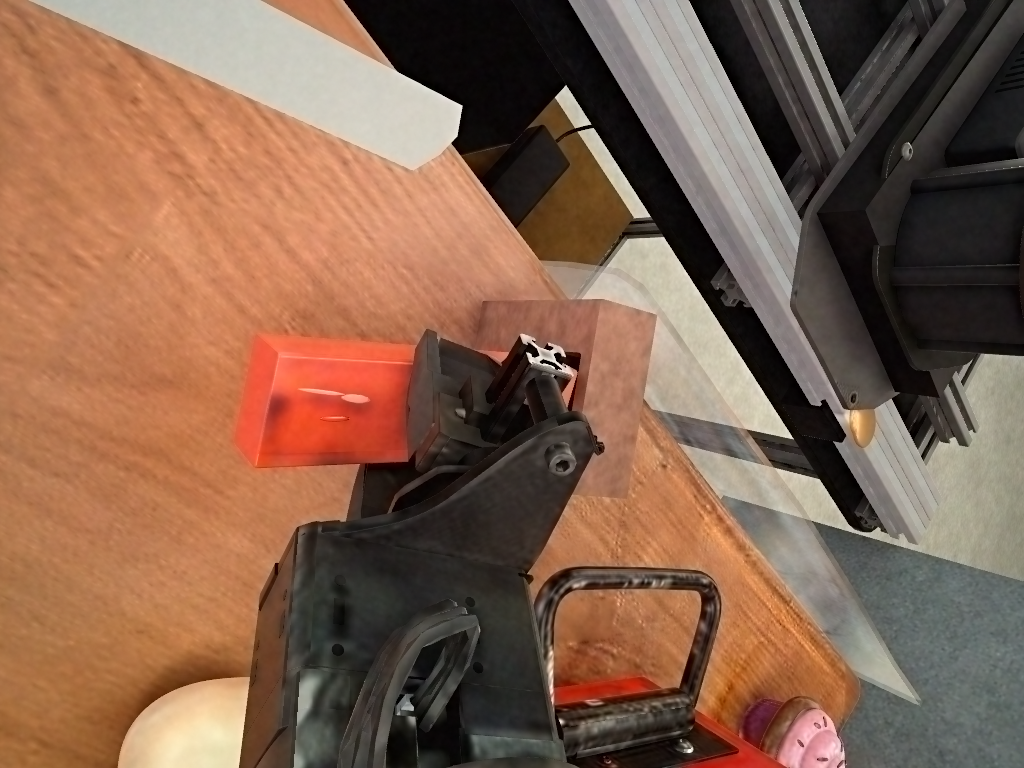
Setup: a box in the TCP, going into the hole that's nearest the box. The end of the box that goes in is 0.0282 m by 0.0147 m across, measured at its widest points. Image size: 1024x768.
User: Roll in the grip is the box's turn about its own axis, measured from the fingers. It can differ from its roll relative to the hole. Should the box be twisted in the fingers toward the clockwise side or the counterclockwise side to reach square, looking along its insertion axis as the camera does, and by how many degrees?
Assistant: the clockwise side, 20 degrees
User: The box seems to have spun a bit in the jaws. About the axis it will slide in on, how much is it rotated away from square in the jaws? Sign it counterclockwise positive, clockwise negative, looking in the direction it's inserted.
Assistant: 20°
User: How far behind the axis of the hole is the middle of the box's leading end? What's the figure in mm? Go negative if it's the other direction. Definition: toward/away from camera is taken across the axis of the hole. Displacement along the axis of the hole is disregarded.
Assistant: -2.1
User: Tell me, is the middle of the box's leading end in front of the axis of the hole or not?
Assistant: yes
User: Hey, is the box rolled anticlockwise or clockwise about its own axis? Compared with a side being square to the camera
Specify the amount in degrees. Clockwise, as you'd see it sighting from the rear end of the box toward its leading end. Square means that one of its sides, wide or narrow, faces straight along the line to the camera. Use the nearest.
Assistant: clockwise, 21°
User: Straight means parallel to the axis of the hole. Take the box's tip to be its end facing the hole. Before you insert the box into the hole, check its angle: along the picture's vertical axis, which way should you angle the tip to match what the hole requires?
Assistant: Down
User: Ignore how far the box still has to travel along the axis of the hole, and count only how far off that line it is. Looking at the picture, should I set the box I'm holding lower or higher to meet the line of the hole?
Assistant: higher
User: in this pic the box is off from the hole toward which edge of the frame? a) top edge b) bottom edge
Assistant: b
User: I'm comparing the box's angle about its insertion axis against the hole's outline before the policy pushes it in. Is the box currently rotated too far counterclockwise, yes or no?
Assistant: No.
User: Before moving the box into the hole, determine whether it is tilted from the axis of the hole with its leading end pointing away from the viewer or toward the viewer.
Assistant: away
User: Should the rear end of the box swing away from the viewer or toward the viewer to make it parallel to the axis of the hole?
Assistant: away
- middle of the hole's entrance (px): [554, 400]
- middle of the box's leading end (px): [551, 405]
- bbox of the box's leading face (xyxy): [524, 354, 581, 456]
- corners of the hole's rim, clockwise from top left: [545, 350], [581, 352], [564, 454], [529, 445]
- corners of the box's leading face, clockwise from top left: [549, 354], [581, 371], [553, 456], [524, 437]
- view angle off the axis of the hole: 51°
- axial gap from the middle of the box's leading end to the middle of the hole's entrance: 2.6 mm
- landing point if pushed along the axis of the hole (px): [558, 406]
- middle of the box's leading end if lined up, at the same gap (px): [548, 399]
